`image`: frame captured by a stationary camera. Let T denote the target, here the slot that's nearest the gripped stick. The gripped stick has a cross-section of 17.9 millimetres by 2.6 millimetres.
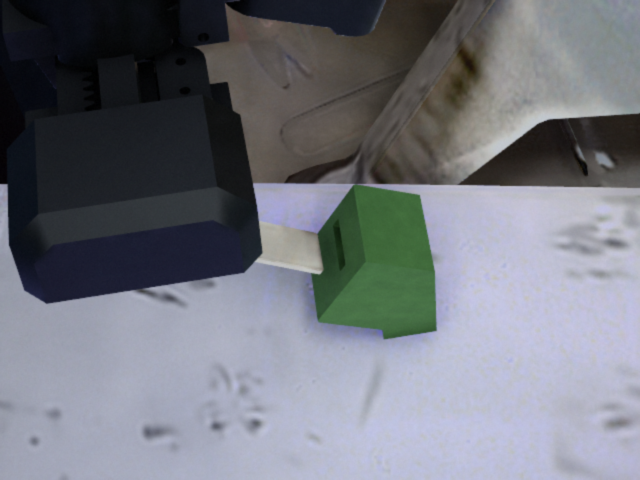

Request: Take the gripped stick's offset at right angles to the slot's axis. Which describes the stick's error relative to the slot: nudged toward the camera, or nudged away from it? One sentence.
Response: It's nudged away from the camera.
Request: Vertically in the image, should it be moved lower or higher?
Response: Higher
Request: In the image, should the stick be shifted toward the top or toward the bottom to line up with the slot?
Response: Toward the top
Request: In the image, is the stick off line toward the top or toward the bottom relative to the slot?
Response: Toward the bottom
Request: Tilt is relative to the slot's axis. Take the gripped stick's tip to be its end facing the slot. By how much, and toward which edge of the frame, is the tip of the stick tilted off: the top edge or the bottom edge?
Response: 3° toward the bottom edge
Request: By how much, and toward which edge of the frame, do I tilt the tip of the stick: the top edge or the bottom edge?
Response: 3° toward the top edge
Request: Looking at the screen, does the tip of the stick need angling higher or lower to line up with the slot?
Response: Higher
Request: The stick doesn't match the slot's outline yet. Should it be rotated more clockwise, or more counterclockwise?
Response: It should be rotated more clockwise.
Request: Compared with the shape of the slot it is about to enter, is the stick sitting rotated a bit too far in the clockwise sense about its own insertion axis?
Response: No
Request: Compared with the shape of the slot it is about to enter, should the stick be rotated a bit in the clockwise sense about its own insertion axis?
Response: Yes
